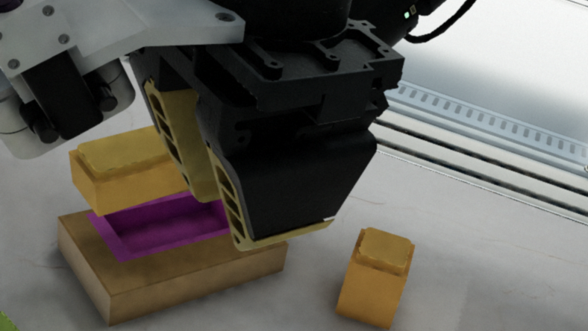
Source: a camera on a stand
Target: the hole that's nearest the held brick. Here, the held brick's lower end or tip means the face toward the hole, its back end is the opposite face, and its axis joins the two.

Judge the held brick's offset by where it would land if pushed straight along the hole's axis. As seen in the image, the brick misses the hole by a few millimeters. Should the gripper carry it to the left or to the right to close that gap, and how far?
To the right, 17 mm
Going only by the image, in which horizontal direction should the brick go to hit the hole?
Rightward
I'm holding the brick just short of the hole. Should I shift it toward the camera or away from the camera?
I should shift it away from the camera.
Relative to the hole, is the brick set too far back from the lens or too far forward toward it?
Too far forward toward the lens, 10 mm.
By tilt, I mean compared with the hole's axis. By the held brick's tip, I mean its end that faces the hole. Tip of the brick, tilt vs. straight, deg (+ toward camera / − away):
-1.7°
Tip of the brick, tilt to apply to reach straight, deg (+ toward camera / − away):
1.7°
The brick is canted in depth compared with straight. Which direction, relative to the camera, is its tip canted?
Away from the camera
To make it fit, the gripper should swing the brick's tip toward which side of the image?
Left
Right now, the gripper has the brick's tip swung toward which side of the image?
Right
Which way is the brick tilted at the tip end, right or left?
Right
